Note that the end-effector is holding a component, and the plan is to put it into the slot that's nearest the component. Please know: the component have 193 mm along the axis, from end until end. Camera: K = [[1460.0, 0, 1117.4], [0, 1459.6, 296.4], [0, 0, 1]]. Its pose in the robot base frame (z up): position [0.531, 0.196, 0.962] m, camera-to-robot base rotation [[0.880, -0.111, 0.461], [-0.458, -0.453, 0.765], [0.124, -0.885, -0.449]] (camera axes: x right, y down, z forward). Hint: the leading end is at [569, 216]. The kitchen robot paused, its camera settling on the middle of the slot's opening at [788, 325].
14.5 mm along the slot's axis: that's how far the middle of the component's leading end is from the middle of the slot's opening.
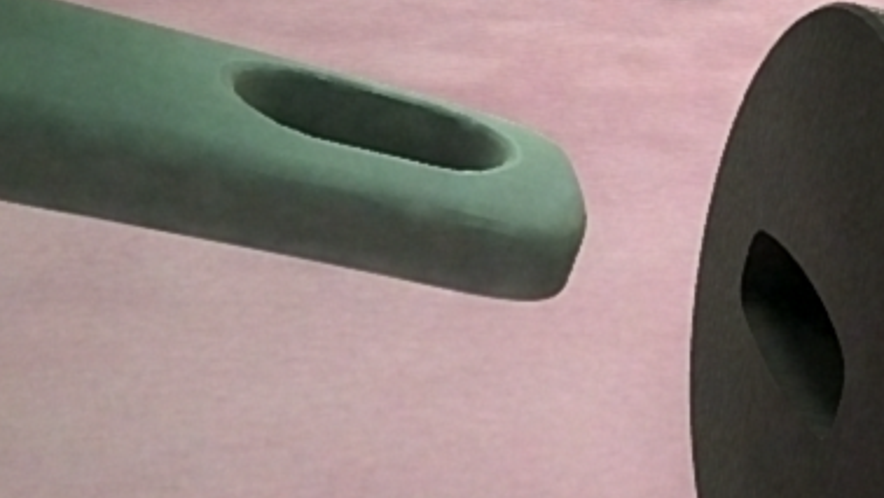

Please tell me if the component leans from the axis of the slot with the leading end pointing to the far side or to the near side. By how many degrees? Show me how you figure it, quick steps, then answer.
If it were straight, the component would be seen about 78° from end-on
It's seen about 74° from end-on
Its back end leans 78 - 74 = 4° to the near side, so its leading end points to the far side
So: far side, 4°

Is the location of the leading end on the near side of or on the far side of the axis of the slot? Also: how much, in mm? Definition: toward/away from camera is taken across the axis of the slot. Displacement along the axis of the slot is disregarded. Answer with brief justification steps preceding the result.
Leading end at [569, 216], slot at [788, 325]
Gap along the axis ≈ 14.5 mm
Pushed straight in, it lands at [760, 236]
Its miss has a component of 35.8 px to the far side
Scale that way ≈ 4.54 px/mm
Offset = 35.8 / 4.54 = 7.9 mm
So: far side, 7.9 mm

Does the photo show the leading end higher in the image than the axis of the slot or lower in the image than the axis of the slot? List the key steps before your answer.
Leading end at [569, 216], slot at [788, 325]
Gap along the axis ≈ 14.5 mm
Pushed straight in, it lands at [760, 236]
Its miss has a component of 85.8 px toward the top of the picture
Scale that way ≈ 13.04 px/mm
Offset = 85.8 / 13.04 = 6.6 mm
So: higher

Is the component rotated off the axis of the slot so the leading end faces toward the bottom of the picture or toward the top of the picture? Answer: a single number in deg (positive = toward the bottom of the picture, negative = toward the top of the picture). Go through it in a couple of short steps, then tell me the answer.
Leading end at [569, 216]
30 mm back along its center line: [79, 99]
If it were straight, that would be at [68, 164]
The difference has a component of 64.0 px toward the top of the picture
At about 16.18 px/mm, that's 64.0 / 16.18 = 4.0 mm
Its back end leans asin(4.0 / 30) = 8° that way, so its leading end points toward the bottom of the picture
So: +8

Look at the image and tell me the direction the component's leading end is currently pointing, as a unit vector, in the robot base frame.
[0.93, 0.01, -0.36]

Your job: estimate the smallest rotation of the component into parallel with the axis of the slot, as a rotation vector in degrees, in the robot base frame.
[0, -9, -1]

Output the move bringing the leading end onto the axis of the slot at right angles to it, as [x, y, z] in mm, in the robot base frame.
[-0.6, -9.9, -2.6]
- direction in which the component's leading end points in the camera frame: [0.77, 0.21, 0.60]
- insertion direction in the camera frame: [0.83, 0.08, 0.55]
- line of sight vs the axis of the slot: 69°
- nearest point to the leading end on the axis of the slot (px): [586, 311]
